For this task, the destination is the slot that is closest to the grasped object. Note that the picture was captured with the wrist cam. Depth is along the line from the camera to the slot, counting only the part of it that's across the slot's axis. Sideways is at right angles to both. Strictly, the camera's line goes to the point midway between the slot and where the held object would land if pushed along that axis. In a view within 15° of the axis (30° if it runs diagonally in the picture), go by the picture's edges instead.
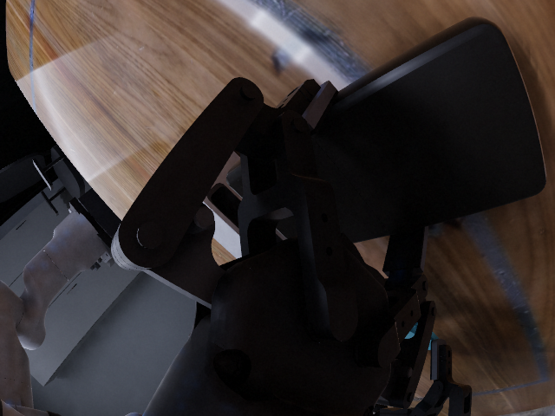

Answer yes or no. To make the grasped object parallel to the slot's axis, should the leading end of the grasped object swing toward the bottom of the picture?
Yes

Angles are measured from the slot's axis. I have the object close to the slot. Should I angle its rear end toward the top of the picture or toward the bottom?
Top

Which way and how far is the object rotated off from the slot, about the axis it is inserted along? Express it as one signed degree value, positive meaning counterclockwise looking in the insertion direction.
+8.1°

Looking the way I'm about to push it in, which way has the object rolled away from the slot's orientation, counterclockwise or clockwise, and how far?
Counterclockwise, 8.1°.
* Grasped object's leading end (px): [268, 212]
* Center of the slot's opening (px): [256, 229]
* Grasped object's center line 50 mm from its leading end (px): [320, 191]
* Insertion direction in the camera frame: [-0.55, 0.42, 0.72]
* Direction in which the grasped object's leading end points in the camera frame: [-0.63, 0.25, 0.73]
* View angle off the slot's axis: 37.7°
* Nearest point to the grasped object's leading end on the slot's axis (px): [271, 218]
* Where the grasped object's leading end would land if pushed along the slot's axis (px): [253, 223]
